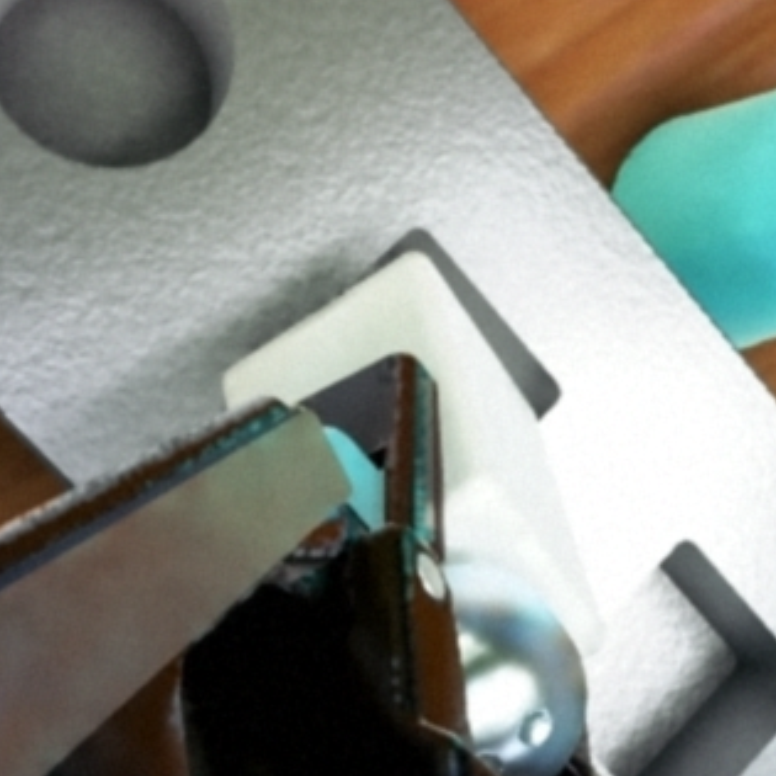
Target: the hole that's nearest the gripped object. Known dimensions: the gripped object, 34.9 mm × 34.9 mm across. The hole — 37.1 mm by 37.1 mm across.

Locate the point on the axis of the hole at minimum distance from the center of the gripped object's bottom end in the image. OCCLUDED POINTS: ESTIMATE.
x=433, y=384
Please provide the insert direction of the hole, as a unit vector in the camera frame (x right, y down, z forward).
[-0.30, 0.02, 0.95]
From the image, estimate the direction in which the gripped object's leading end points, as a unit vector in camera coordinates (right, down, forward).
[-0.17, -0.46, 0.87]
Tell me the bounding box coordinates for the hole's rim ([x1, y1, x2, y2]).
[247, 220, 568, 553]
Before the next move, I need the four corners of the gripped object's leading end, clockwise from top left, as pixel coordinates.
x=214, y=374, x=418, y=241, x=538, y=417, x=349, y=535
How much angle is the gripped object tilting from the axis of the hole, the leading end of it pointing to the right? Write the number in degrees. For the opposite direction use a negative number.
5.6
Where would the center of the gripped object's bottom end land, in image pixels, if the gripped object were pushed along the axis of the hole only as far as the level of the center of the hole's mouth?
x=364, y=398
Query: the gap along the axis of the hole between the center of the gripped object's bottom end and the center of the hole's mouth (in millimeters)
10.9 mm
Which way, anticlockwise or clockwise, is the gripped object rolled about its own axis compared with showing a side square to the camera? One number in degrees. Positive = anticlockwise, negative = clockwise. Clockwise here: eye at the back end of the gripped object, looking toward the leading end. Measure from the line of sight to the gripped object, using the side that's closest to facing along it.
19.4
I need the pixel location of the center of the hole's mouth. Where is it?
x=413, y=386
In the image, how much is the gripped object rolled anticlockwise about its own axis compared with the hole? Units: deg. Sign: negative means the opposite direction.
-4.4
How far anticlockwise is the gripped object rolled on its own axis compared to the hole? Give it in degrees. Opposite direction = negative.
-4.4
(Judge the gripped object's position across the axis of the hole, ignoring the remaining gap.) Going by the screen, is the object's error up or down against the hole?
The error is down on the screen.
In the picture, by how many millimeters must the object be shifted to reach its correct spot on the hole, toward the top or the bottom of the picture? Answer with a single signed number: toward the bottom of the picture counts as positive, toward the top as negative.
-1.9 mm
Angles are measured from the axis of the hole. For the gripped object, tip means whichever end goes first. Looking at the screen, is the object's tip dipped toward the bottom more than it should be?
No
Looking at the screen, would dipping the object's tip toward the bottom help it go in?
Yes
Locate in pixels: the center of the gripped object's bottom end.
x=381, y=396
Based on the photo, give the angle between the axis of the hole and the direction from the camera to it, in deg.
16.0°
